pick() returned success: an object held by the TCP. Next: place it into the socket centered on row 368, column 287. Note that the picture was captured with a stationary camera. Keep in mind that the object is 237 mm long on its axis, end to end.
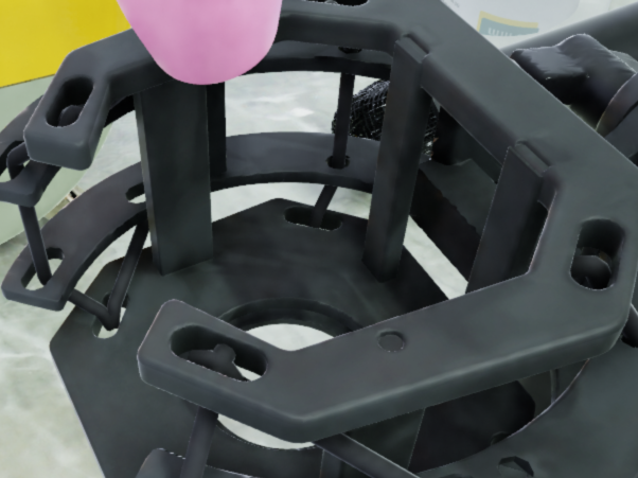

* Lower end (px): (214, 40)
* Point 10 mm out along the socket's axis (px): (288, 329)
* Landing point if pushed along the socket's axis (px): (229, 311)
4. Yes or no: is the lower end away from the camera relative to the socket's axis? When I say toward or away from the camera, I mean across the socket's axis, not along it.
Yes
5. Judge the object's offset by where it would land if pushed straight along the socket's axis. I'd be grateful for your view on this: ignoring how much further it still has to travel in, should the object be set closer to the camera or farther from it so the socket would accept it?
closer
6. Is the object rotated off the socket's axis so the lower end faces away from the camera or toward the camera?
Away
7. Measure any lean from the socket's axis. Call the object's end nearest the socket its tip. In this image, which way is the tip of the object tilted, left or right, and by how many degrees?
Right, 7 degrees
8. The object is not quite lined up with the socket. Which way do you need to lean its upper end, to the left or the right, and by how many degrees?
To the right, 7°
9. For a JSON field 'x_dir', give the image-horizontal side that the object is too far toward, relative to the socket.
left
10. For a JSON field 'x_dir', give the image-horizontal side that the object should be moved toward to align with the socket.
right
